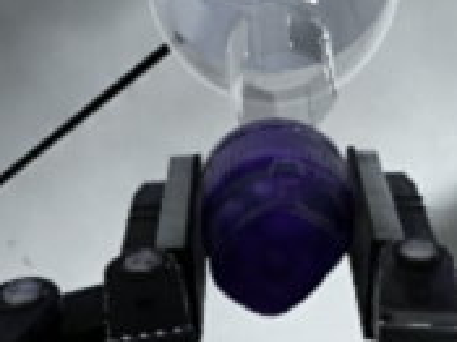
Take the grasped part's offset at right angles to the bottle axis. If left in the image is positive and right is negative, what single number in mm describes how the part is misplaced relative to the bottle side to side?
+3 mm

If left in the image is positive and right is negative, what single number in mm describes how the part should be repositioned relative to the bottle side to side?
-3 mm

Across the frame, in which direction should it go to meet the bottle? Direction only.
right

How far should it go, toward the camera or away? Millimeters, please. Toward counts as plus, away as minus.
+3 mm

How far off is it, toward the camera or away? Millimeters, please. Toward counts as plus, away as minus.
-3 mm

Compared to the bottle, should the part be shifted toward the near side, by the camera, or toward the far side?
Toward the near side, 3 mm.

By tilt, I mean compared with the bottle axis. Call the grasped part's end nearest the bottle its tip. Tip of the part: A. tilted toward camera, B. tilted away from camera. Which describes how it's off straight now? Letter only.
B
